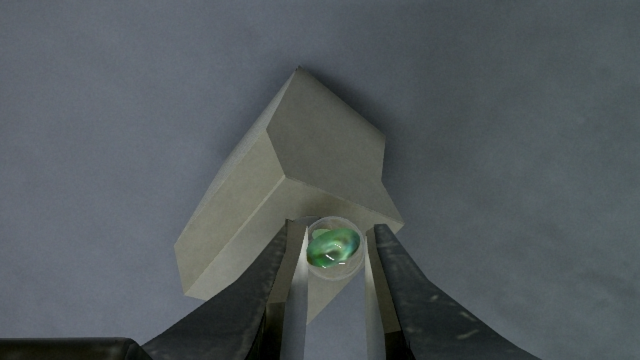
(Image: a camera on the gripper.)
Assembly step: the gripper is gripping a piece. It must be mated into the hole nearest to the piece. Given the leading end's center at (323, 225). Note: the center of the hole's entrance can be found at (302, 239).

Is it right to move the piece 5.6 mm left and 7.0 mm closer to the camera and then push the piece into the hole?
No. That move goes the wrong way. Tilt the piece's tail end 4 degrees closer to the camera, pivoting on its leading end. Shift the piece 5.6 mm left and 7.0 mm farther from the camera. Then guide it straight in.
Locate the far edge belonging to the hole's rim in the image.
(310, 257)
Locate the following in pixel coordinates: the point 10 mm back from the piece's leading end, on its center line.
(337, 258)
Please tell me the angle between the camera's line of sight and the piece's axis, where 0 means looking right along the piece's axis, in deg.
53
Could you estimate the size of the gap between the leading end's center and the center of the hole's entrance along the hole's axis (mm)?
4.6
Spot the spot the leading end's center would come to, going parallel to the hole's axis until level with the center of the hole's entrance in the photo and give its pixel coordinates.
(316, 211)
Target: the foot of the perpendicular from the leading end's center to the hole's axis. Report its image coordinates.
(308, 252)
